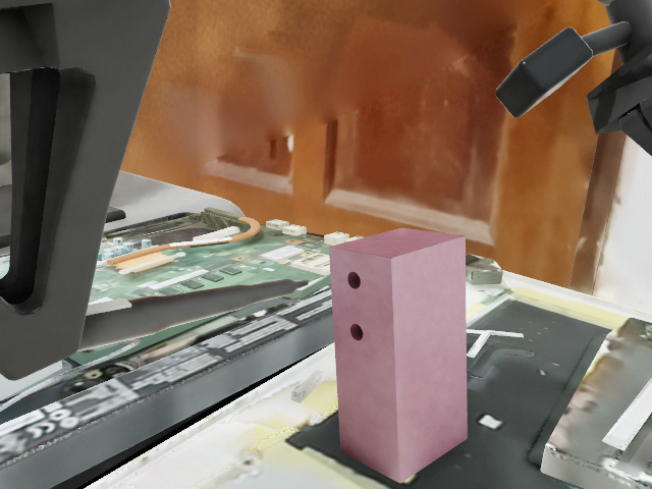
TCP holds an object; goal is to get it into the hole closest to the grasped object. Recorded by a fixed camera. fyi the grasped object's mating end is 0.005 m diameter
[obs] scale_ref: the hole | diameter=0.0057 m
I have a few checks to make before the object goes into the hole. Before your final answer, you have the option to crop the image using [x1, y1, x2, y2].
[180, 150, 380, 350]
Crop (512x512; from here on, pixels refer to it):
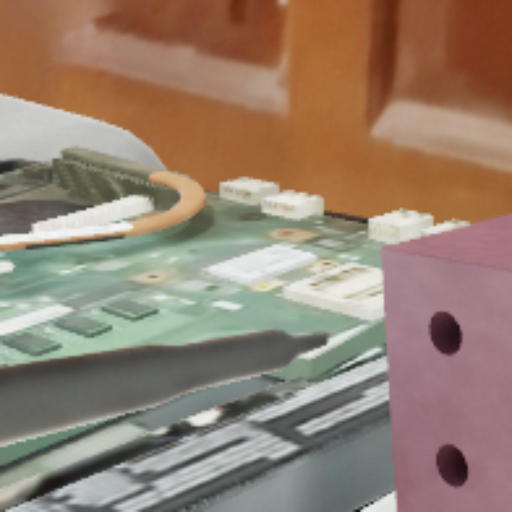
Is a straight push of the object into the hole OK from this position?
Not yet. Tilt the object's tail end 4° down in the image, pivoting on its leading end. Shift the object 3.6 mm down in the image and 1.9 mm away from the camera. Then slide it straight in.
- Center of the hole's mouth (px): (445, 333)
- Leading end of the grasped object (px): (324, 339)
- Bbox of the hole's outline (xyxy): [429, 311, 461, 355]
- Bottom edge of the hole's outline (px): (452, 355)
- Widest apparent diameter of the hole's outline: 46 px
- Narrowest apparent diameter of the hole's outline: 31 px
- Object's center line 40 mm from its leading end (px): (19, 402)
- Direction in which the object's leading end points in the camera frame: [0.73, -0.11, 0.67]
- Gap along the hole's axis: 20.2 mm
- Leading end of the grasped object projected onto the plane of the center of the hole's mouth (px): (446, 303)
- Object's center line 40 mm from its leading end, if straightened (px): (20, 430)
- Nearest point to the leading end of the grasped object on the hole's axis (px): (323, 371)
